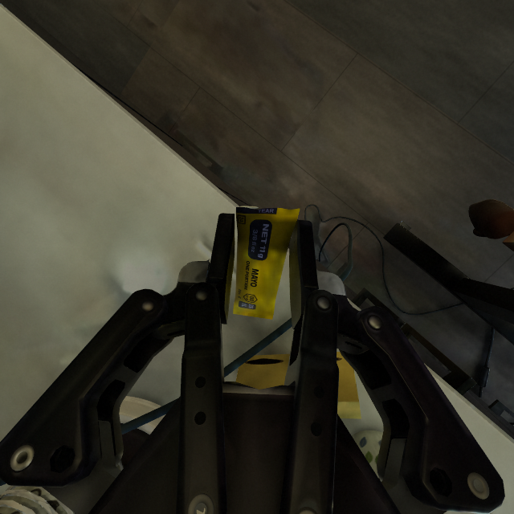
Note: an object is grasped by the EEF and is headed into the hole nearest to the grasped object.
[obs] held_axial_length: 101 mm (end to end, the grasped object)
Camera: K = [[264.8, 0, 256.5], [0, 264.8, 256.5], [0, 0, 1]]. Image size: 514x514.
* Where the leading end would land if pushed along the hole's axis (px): [271, 360]
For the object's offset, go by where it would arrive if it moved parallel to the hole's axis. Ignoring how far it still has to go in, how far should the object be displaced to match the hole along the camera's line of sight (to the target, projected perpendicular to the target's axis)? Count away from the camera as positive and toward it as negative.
+3 mm
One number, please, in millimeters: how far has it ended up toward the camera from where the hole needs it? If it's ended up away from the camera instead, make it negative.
+3 mm
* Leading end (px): [252, 316]
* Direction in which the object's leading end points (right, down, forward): [-0.08, 0.67, 0.74]
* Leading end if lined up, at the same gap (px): [243, 317]
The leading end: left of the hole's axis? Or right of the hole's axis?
Right
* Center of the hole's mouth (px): [263, 361]
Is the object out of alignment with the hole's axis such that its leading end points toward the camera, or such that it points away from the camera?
Away
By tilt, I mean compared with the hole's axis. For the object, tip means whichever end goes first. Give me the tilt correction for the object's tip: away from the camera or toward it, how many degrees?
Toward the camera, 19°
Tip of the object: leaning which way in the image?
Left
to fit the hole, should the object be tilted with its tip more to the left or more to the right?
right
